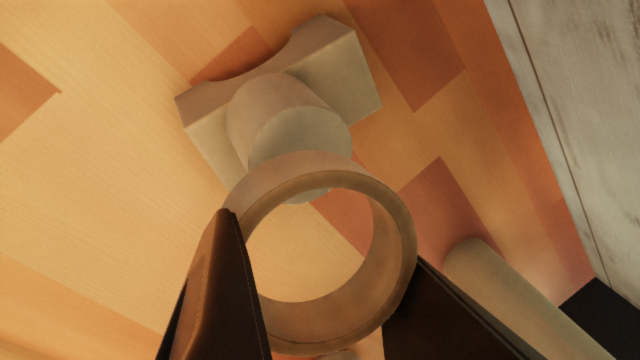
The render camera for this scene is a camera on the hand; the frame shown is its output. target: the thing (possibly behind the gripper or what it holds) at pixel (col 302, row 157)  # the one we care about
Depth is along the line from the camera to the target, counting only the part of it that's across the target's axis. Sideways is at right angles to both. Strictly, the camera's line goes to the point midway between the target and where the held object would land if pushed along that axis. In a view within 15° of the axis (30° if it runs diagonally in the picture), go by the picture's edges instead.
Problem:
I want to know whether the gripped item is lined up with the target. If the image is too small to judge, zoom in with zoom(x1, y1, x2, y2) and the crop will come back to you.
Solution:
zoom(120, 0, 470, 350)
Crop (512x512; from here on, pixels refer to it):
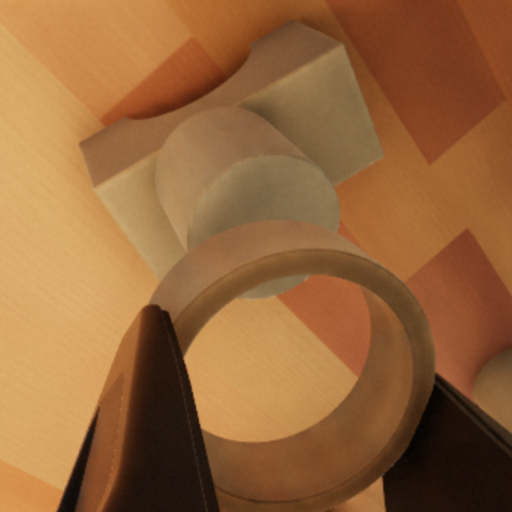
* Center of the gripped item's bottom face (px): (270, 346)
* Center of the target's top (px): (267, 231)
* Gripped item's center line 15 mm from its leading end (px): (299, 394)
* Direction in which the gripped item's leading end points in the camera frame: [-0.29, -0.30, 0.91]
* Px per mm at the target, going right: 5.6
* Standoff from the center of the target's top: 22 mm
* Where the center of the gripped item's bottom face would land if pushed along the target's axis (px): (228, 275)
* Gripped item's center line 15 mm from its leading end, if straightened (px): (307, 410)
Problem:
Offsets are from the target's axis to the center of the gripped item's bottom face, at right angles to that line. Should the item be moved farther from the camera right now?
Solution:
No
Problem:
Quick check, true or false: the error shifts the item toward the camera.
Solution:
False
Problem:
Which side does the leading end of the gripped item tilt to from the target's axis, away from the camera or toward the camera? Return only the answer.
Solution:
Away
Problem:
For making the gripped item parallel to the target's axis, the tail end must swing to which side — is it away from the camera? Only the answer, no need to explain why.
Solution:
Yes
